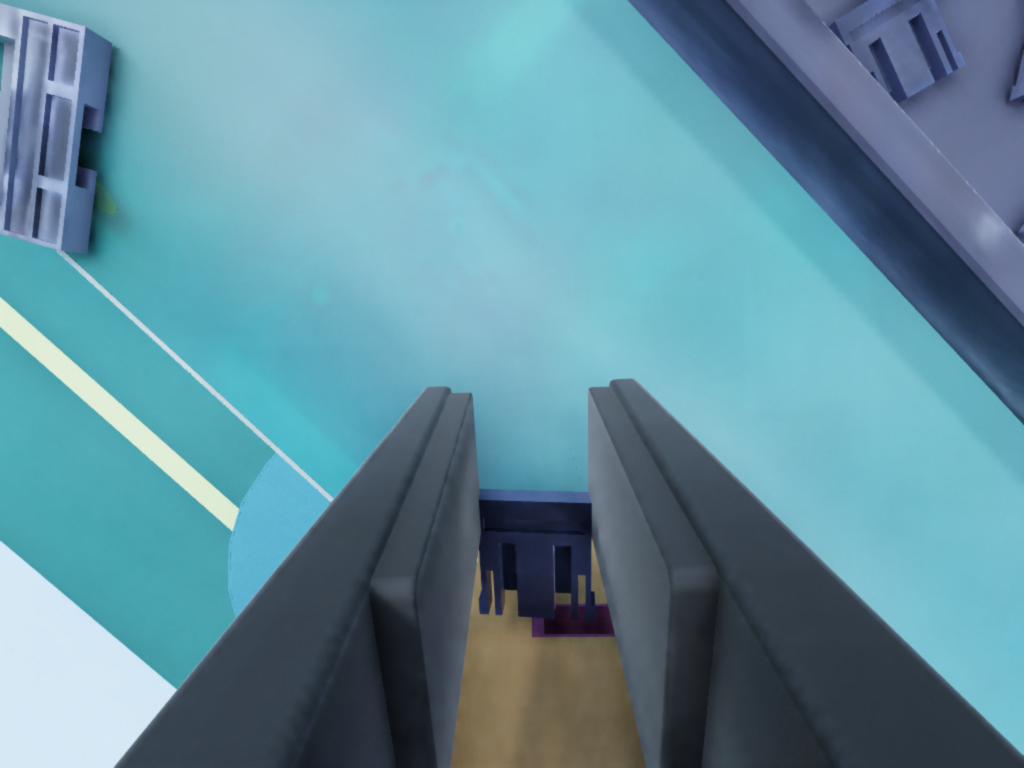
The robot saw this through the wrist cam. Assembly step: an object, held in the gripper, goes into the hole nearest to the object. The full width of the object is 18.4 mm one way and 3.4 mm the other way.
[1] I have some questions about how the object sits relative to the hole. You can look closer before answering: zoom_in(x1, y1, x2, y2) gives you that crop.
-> zoom_in(270, 248, 790, 768)
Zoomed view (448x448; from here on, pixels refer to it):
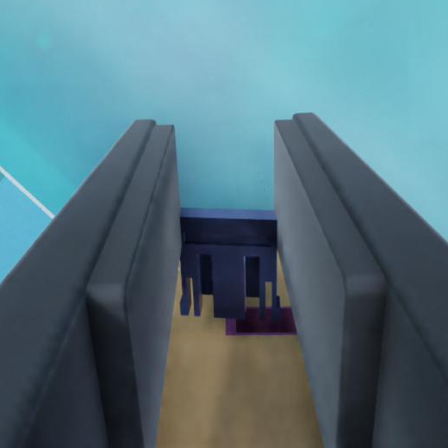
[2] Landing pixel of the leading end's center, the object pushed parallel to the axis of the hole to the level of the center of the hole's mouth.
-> [230, 331]
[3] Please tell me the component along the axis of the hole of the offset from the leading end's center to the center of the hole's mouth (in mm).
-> 4
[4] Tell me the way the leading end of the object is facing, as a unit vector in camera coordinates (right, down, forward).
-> [0.04, 0.96, 0.27]
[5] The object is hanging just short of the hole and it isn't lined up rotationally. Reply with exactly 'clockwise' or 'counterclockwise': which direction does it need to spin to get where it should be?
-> counterclockwise
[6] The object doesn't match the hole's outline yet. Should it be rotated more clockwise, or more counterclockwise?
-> It should be rotated more counterclockwise.
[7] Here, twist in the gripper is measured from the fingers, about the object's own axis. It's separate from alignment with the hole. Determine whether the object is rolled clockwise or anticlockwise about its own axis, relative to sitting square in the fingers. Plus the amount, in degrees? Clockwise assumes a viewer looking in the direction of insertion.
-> 6.7° clockwise
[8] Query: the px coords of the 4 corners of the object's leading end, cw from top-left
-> [184, 302], [279, 308], [280, 321], [180, 315]
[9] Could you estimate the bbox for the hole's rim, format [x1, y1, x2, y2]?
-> [235, 307, 356, 332]
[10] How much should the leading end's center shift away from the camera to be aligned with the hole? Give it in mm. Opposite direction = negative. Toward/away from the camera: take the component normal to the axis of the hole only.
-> 4
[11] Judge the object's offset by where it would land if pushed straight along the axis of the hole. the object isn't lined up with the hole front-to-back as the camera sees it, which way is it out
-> forward, toward the camera
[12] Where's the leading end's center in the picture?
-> [230, 311]
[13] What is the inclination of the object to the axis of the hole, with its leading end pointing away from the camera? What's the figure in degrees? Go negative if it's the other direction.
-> 6.7
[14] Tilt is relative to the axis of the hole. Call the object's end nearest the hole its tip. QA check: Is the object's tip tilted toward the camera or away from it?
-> The tip is tilted 6.7° away from the camera.
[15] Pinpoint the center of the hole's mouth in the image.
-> [293, 319]
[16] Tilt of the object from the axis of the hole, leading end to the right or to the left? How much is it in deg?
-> 0.4° left
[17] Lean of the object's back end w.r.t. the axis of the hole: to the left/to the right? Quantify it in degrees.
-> 0.4° right
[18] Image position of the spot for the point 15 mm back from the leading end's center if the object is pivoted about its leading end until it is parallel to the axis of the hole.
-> [228, 236]
